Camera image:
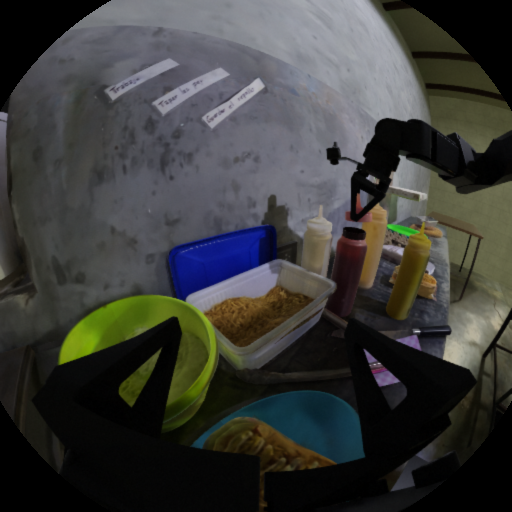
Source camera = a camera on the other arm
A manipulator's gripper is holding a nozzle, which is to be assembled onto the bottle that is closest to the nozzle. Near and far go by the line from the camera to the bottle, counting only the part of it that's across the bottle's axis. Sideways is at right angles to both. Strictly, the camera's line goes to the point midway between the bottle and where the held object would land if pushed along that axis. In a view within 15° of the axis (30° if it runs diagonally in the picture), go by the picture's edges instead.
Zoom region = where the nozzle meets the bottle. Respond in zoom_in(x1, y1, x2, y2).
zoom_in(300, 170, 400, 270)
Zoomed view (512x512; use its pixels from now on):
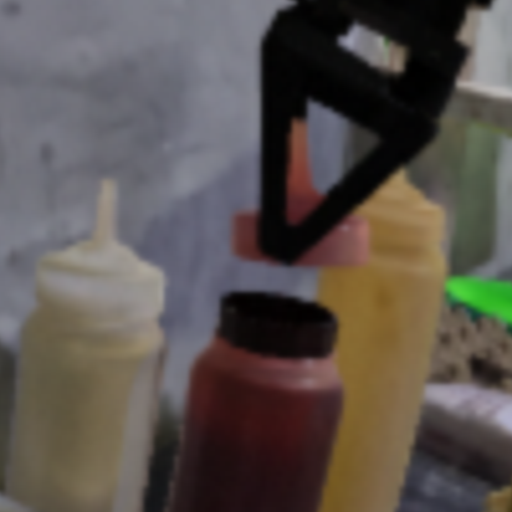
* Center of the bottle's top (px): [278, 307]
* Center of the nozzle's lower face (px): [300, 258]
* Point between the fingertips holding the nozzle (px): [280, 247]
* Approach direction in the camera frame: [0.00, 0.92, 0.40]
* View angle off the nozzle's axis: 81 deg
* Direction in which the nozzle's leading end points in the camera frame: [0.08, 0.95, 0.31]
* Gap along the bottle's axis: 21.4 mm
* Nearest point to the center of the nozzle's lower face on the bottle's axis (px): [285, 255]
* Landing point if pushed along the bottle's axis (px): [292, 310]
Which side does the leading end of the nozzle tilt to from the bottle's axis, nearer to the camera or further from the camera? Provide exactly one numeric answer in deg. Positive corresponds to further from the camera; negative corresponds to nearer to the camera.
-3
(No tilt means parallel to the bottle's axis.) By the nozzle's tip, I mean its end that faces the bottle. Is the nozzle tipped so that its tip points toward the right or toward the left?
Its tip points toward the right.
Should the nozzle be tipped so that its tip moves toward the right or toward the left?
Its tip should move toward the left.
